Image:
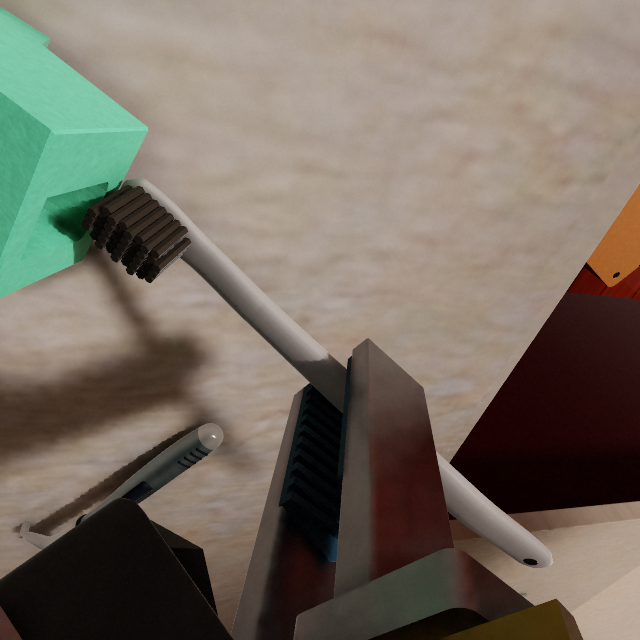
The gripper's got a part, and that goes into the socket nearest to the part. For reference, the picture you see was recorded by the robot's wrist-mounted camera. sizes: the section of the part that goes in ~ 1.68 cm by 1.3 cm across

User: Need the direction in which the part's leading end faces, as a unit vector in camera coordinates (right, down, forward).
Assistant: [-0.71, -0.66, -0.23]
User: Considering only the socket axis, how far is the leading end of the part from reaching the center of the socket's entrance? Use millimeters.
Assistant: 1.2 mm
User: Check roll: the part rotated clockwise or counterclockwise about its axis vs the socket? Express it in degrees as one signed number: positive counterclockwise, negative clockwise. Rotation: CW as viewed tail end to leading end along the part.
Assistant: 19
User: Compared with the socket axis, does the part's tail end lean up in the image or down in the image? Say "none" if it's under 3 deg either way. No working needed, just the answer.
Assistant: Down
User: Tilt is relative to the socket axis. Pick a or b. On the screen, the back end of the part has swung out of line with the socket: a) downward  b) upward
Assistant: a
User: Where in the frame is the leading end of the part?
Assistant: x=105, y=196
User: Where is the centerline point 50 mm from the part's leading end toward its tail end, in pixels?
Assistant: x=265, y=337
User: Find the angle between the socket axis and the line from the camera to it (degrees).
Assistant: 68 deg
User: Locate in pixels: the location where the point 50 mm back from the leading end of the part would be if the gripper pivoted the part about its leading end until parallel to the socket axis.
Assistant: x=278, y=325
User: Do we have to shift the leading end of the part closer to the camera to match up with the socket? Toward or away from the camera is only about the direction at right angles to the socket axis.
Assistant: Yes
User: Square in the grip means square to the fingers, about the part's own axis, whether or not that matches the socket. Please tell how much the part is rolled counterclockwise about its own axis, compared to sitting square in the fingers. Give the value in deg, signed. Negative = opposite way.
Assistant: 17
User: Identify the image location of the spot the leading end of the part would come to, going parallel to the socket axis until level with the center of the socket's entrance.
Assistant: x=100, y=193
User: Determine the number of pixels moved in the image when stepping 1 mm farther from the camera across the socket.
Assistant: 2.0
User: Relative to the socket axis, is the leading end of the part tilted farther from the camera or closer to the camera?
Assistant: Closer
